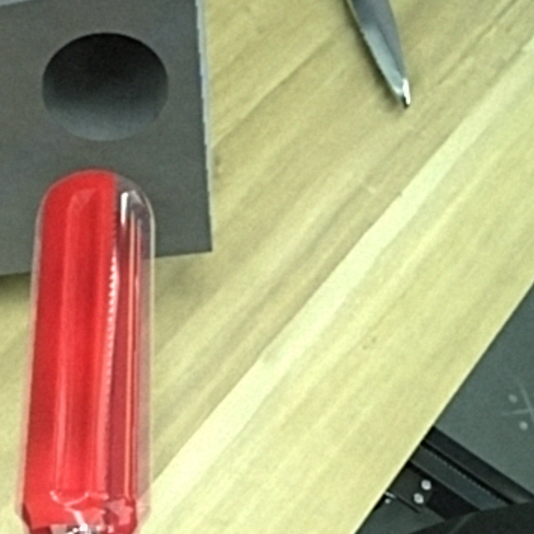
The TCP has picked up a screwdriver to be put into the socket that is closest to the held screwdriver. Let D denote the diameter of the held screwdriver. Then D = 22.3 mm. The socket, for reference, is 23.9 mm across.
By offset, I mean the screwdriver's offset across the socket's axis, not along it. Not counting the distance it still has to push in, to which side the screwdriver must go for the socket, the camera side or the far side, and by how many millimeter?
To the camera side, 7 mm.
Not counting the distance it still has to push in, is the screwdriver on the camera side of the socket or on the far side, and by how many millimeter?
On the far side, 7 mm.
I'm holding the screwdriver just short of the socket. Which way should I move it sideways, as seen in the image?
Right.
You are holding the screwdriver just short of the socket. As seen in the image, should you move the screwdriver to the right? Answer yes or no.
Yes
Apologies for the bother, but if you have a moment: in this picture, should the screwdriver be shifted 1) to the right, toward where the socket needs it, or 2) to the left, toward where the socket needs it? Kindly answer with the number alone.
1
